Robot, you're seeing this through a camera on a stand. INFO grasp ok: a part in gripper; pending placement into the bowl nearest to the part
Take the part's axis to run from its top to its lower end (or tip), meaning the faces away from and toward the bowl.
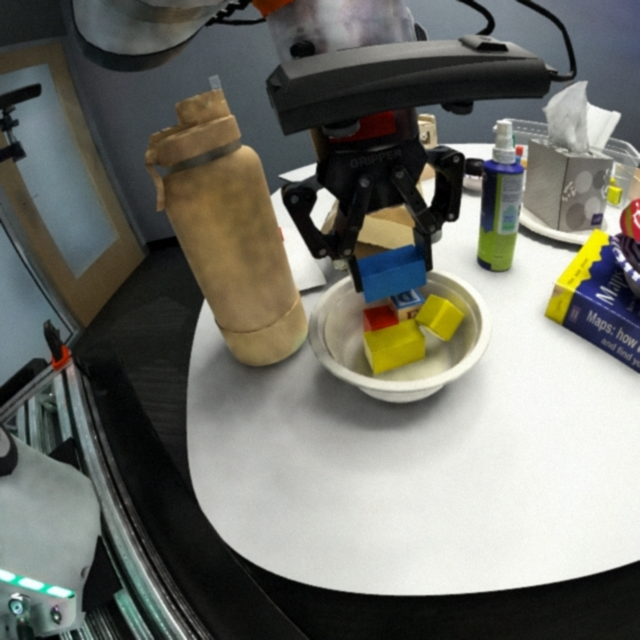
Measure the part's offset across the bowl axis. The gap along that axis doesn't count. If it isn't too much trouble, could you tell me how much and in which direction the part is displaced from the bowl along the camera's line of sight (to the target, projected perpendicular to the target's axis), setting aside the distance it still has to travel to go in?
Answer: 36.6 mm away from the camera
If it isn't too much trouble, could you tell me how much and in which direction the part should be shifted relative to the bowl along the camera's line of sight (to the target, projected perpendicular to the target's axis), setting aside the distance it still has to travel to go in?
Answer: 36.6 mm toward the camera
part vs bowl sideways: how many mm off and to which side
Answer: 5.6 mm, left
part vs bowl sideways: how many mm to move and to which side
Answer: 5.6 mm, right
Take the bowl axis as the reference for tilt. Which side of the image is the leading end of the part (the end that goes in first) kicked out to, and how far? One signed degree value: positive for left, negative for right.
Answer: -2.2°
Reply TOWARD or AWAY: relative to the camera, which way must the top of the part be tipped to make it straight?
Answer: AWAY
